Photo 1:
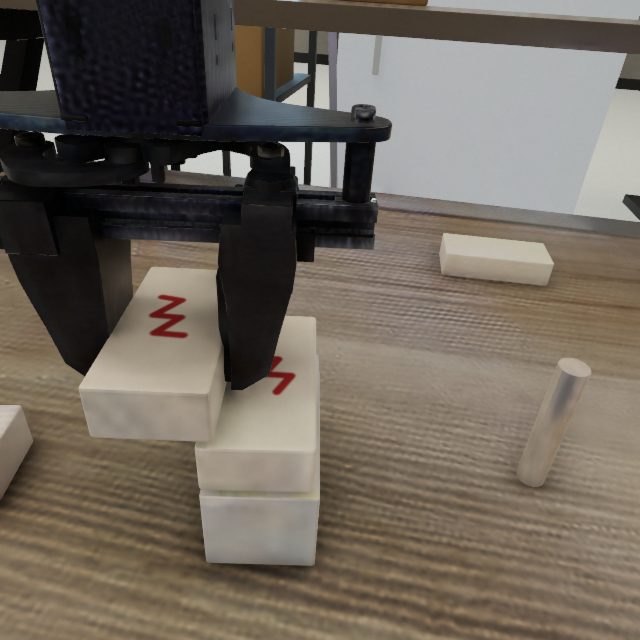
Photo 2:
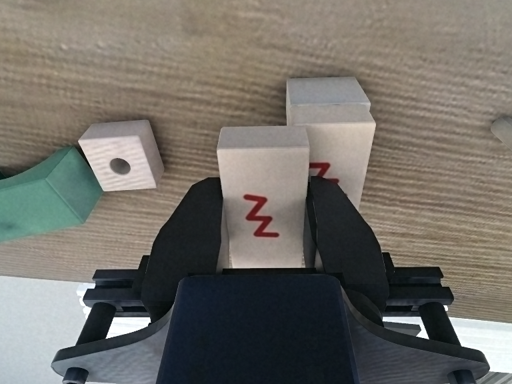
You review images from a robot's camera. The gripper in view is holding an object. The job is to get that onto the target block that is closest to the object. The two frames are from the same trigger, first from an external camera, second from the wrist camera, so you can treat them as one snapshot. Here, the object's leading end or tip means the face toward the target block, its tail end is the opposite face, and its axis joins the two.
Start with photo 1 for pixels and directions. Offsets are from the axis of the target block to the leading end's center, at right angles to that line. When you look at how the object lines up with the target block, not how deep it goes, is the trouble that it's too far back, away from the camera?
Yes
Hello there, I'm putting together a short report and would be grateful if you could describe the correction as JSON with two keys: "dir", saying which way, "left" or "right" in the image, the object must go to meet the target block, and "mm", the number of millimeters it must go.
{"dir": "right", "mm": 23.9}
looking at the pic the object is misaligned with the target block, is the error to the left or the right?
to the left
